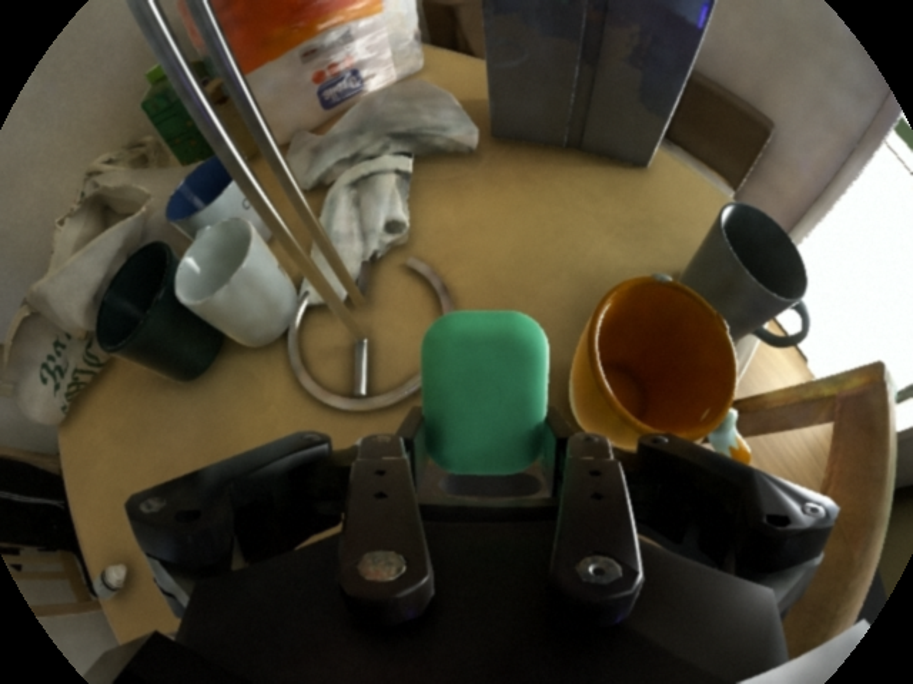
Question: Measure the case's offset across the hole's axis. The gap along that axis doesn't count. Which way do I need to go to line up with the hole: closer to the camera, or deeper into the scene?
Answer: Deeper into the scene.
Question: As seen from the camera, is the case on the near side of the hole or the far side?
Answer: near
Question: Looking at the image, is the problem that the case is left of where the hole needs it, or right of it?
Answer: It's left of it.
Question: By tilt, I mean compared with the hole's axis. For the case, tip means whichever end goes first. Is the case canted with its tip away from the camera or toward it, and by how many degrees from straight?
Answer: Tip away from the camera, 3°
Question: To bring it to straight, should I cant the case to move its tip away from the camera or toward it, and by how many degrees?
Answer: Tip toward the camera, 3°
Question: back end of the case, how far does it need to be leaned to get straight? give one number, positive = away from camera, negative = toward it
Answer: +3°
